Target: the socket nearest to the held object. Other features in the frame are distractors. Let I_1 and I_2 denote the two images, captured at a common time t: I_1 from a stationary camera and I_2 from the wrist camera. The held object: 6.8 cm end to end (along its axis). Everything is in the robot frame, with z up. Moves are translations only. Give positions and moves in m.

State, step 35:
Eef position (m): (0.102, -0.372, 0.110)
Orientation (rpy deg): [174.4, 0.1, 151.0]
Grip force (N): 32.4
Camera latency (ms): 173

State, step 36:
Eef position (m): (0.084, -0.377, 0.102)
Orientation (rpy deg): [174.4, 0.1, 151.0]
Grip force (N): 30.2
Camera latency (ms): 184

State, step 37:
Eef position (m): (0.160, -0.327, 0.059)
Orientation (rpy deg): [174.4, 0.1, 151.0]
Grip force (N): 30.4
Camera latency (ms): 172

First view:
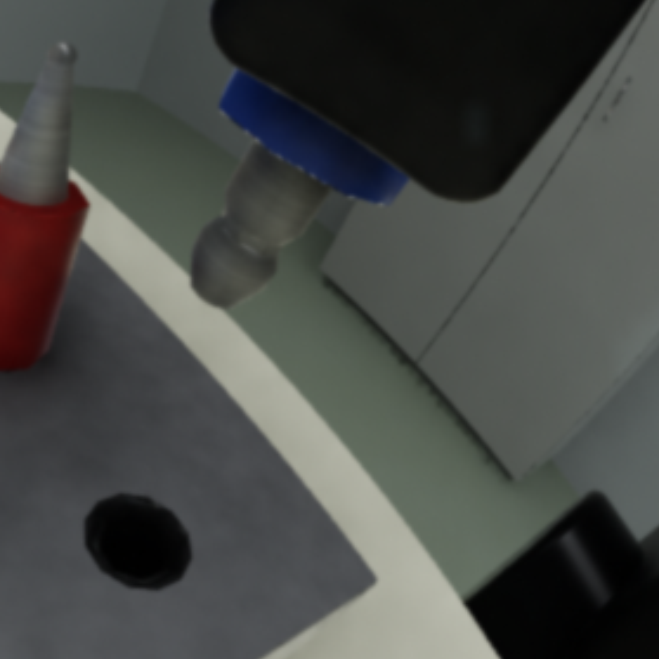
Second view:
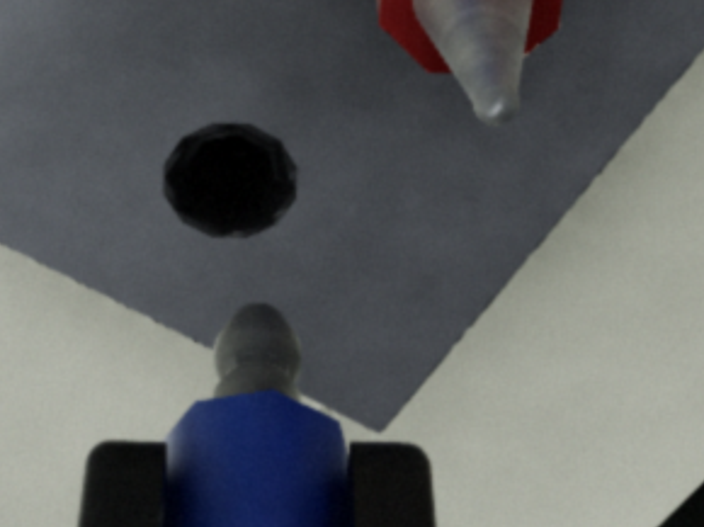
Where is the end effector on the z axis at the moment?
0.059 m
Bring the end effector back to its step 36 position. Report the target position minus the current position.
(-0.076, -0.050, 0.043)
